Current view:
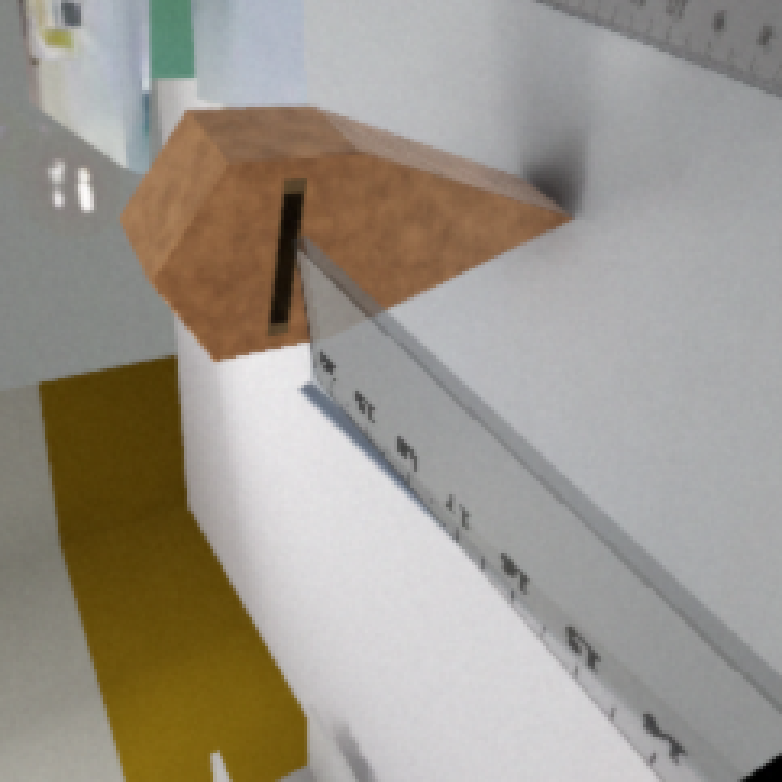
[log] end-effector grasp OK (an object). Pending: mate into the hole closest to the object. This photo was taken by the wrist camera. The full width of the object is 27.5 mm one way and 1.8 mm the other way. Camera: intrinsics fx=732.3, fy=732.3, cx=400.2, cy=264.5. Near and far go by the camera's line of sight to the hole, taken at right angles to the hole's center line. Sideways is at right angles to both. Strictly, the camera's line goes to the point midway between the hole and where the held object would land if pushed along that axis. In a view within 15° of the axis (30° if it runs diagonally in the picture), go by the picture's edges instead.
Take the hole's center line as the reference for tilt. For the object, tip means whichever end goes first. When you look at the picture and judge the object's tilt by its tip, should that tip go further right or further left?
The tip should go further right.

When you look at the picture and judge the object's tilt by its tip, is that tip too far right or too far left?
The tip is too far left.

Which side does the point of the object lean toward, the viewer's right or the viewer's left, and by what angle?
The viewer's left, 5.6°

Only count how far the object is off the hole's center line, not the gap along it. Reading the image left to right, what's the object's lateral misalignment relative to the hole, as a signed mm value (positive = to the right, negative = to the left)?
-2 mm

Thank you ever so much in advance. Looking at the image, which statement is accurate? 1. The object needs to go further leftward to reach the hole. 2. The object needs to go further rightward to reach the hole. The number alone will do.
2

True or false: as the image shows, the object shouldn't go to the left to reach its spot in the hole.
True

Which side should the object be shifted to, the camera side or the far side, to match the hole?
The far side, 16 mm.

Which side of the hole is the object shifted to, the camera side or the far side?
The camera side, 16 mm.

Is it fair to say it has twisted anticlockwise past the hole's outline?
Yes

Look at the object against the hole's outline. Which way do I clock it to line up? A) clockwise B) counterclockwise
A

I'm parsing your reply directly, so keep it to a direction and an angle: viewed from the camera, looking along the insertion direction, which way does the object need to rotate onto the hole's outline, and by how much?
clockwise 14.2°
